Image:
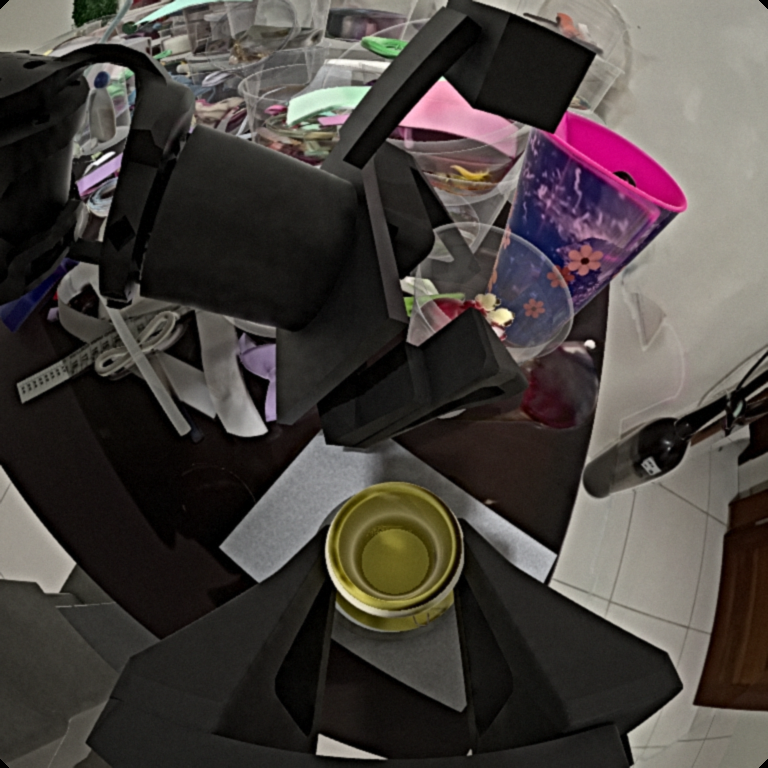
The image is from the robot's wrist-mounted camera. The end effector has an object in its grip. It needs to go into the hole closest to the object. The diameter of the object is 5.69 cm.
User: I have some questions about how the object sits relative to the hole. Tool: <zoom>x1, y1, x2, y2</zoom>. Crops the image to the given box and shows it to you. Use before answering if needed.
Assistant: <zoom>280, 480, 550, 750</zoom>
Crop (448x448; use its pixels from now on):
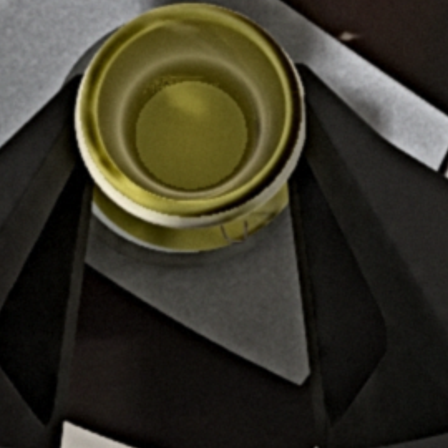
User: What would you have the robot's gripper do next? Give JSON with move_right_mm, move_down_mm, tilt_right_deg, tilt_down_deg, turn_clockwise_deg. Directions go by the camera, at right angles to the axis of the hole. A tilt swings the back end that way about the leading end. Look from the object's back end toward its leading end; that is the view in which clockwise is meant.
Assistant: {"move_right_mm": -0.5, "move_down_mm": 1.0, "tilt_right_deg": 10, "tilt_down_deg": 4, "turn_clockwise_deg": 0}
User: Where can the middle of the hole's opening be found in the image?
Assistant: (185, 140)
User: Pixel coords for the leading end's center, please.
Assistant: (191, 136)
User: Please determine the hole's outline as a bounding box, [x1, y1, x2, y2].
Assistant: [66, 27, 297, 252]
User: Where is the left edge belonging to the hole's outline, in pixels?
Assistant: (66, 137)
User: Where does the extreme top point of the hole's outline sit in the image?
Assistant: (184, 27)
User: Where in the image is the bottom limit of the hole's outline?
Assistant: (185, 252)
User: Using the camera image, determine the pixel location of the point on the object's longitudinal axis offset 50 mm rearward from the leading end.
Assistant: (187, 117)
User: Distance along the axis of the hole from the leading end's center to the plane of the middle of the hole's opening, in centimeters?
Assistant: Can't tell exactly when looking along the axis: probably 0.00 to 1.30 cm. A side view would help.
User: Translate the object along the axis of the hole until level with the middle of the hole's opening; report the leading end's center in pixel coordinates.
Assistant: (187, 136)
